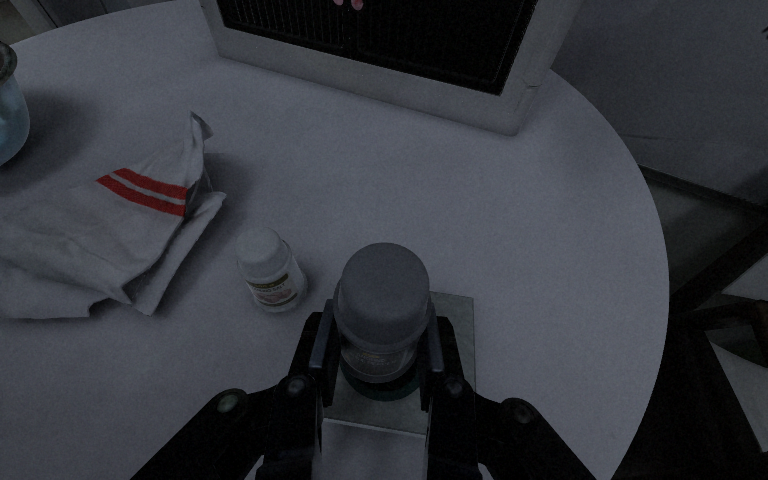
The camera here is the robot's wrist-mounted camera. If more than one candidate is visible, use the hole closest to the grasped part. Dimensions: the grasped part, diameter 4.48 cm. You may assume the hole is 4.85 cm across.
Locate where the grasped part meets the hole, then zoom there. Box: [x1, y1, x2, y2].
[270, 190, 520, 440]
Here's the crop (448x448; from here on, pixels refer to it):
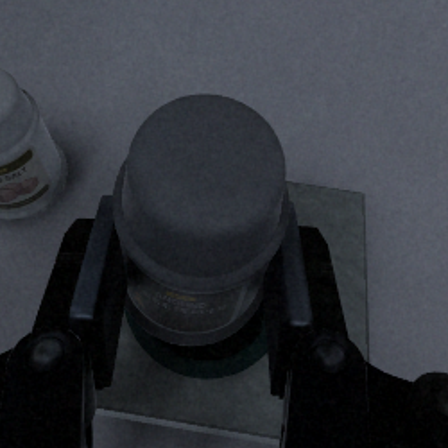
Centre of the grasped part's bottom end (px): (192, 261)
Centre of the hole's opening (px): (206, 283)
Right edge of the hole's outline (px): (275, 284)
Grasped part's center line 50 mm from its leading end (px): (202, 195)
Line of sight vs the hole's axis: 15°
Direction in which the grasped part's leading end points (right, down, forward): [-0.06, 0.55, 0.83]

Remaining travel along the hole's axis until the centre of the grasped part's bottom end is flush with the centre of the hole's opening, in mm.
Hard to tell when looking along the axis: probably 31 to 52 mm. A side view would help.
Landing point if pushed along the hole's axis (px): (188, 292)
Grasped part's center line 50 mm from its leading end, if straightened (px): (201, 191)
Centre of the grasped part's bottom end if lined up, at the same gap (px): (213, 251)

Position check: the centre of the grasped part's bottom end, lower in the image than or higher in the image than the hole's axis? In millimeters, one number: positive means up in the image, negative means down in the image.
-3

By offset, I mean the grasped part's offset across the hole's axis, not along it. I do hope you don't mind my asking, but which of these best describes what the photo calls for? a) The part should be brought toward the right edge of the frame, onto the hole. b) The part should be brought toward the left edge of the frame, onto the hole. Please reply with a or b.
a

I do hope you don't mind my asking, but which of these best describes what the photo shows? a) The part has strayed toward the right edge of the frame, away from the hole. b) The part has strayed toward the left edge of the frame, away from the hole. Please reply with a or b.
b

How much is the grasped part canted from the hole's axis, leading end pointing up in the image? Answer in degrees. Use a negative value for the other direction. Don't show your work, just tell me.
1
